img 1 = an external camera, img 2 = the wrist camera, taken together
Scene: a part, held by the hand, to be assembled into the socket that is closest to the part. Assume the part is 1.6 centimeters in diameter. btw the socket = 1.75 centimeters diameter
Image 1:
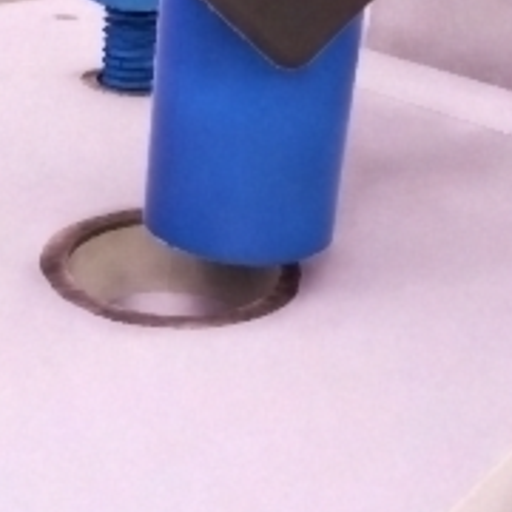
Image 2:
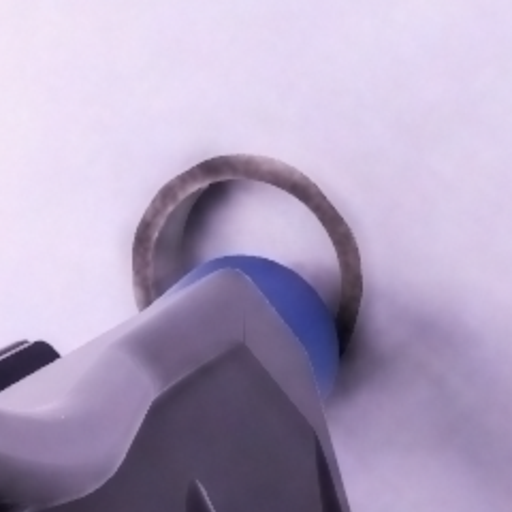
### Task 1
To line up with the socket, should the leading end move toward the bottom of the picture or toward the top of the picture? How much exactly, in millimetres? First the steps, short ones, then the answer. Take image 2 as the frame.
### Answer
Leading end at [249, 343], socket at [244, 277]
Gap along the axis ≈ 2.9 mm
Pushed straight in, it lands at [260, 335]
Its miss has a component of 56.0 px toward the bottom of the picture
Scale that way ≈ 11.13 px/mm
Offset = 56.0 / 11.13 = 5.0 mm
Final answer: up, 5.0 mm

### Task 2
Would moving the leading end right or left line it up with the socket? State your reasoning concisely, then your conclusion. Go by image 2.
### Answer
Leading end at [249, 343], socket at [244, 277]
Gap along the axis ≈ 2.9 mm
Pushed straight in, it lands at [260, 335]
Its miss has a component of 16.2 px right
Scale that way ≈ 10.84 px/mm
Offset = 16.2 / 10.84 = 1.5 mm
Final answer: left

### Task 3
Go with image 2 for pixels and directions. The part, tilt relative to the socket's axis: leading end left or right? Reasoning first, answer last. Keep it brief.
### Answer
Leading end at [249, 343]
10 mm back along its center line: [217, 378]
If it were straight, that would be at [210, 374]
The difference has a component of 6.8 px right
At about 11.55 px/mm, that's 6.8 / 11.55 = 0.6 mm
Its tail end leans asin(0.6 / 10) = 3° that way, so its leading end points left
Final answer: left

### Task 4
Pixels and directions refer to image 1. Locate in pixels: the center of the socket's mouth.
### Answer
[174, 262]

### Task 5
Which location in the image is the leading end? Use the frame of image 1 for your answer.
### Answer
[238, 228]

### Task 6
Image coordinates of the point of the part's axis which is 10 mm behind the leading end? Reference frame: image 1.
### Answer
[251, 114]

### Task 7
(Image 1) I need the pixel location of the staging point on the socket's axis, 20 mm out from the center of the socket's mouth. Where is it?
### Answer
[188, 29]

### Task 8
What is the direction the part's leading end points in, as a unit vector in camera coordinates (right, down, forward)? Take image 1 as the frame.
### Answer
[-0.12, 0.94, 0.31]

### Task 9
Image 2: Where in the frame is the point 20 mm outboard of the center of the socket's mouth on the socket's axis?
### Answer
[162, 334]

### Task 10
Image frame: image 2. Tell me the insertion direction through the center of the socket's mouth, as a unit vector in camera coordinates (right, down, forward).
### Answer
[0.35, -0.10, 0.93]

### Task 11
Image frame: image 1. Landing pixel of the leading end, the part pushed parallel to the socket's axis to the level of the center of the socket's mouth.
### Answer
[235, 259]

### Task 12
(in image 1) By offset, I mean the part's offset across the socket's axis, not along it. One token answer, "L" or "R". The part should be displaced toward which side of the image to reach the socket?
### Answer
L

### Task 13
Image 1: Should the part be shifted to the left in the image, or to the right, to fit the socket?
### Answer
It should be shifted to the left.
